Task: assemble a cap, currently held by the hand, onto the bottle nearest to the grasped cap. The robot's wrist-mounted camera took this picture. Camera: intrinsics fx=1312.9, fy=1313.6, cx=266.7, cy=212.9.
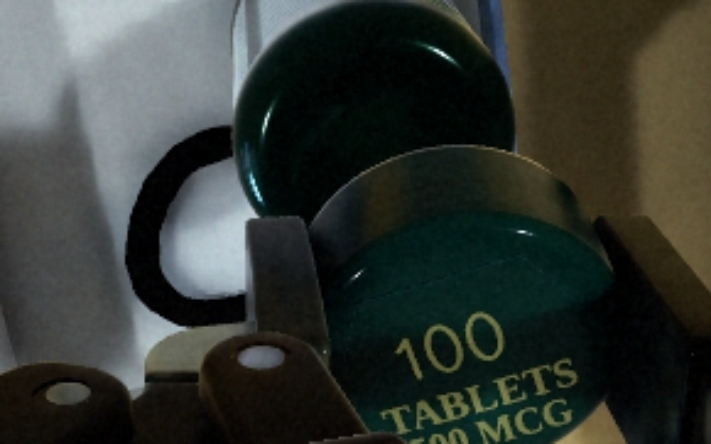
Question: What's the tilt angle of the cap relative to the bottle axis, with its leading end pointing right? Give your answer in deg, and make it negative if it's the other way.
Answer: 4
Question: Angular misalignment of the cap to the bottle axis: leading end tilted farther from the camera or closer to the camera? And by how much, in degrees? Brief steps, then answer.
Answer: Leading end at [445, 272]
10 mm back along its center line: [456, 319]
If it were straight, that would be at [457, 306]
The difference has a component of 13.0 px farther from the camera
At about 7.15 px/mm, that's 13.0 / 7.15 = 1.8 mm
Its tail end leans asin(1.8 / 10) = 10° that way, so its leading end points closer to the camera
Final answer: Closer, 10 degrees
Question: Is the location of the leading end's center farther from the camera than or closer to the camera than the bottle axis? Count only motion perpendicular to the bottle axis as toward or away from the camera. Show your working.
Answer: Leading end at [445, 272], bottle at [391, 193]
Gap along the axis ≈ 39.0 mm
Pushed straight on, it lands at [407, 170]
Its miss has a component of 16.8 px closer to the camera
Scale that way ≈ 5.83 px/mm
Offset = 16.8 / 5.83 = 2.9 mm
Final answer: Closer
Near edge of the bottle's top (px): [360, 105]
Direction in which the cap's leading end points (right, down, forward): [-0.03, -0.55, 0.84]
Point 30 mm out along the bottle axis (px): [416, 271]
